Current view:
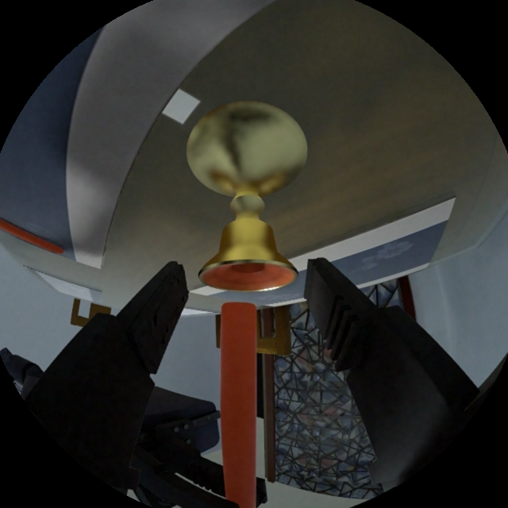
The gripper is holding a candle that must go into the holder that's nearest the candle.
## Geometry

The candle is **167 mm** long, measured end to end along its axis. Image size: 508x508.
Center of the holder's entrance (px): [248, 280]
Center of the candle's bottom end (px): [239, 304]
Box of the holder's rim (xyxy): [204, 265, 292, 290]
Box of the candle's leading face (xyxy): [221, 301, 256, 307]
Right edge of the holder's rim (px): [291, 279]
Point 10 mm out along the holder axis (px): [248, 309]
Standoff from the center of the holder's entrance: 9 mm
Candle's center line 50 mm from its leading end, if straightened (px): [243, 442]
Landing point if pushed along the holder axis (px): [238, 279]
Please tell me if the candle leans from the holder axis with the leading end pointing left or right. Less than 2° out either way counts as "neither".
neither
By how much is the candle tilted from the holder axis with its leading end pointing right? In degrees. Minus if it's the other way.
2
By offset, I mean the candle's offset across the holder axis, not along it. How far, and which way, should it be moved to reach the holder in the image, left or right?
3 mm right
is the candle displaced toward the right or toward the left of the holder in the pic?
toward the left
